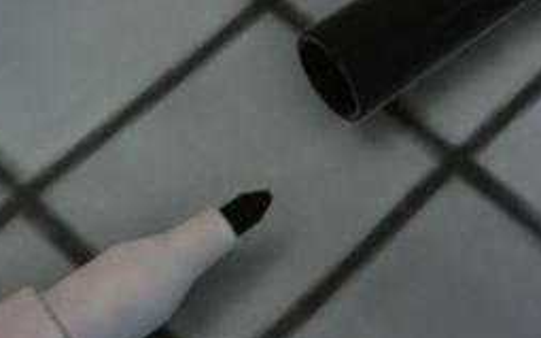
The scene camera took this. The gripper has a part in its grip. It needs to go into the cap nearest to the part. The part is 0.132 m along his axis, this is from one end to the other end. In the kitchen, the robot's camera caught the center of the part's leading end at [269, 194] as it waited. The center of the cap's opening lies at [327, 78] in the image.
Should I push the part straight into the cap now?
Not yet. Move the part 8.6 mm toward the top of the picture and 5.5 mm away from the viewer. Then push it straight in.
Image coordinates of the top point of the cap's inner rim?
[303, 42]
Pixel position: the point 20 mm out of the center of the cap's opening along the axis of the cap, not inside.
[210, 155]
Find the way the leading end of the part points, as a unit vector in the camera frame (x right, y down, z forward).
[0.80, -0.54, 0.25]
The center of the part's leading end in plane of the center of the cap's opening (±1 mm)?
no
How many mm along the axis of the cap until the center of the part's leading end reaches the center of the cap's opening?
17.6 mm
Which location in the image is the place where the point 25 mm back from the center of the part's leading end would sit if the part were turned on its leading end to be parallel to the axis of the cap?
[107, 304]
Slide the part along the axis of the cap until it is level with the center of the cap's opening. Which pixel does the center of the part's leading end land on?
[374, 122]
